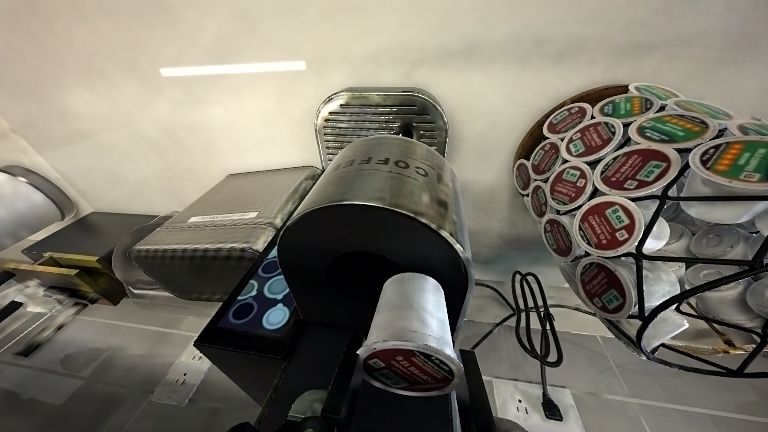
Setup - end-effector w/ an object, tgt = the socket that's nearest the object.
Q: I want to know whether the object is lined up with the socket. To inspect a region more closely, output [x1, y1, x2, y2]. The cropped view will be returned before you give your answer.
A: [240, 72, 600, 432]
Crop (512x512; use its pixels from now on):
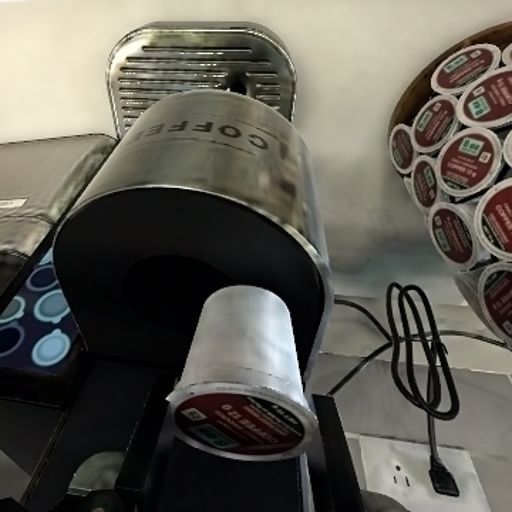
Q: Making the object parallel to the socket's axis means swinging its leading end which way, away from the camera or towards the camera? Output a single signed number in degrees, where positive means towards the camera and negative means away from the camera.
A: 4
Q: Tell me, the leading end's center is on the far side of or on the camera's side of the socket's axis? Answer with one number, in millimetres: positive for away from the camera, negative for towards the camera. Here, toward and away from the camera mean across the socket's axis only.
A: -4.9
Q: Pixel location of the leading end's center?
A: (245, 311)
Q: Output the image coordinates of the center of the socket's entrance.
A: (182, 297)
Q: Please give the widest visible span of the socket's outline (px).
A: 124 px
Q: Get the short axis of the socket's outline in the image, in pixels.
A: 74 px
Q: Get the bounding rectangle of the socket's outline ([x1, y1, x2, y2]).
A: [122, 254, 244, 333]
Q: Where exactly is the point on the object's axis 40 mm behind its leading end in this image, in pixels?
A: (238, 410)
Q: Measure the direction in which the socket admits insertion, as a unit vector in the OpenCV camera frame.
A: [0.16, -0.61, 0.77]
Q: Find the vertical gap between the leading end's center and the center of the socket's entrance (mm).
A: 4.4 mm
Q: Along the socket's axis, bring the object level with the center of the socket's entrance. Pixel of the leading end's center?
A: (246, 302)
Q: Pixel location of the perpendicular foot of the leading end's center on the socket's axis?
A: (179, 306)
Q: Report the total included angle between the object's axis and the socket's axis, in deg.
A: 4 deg
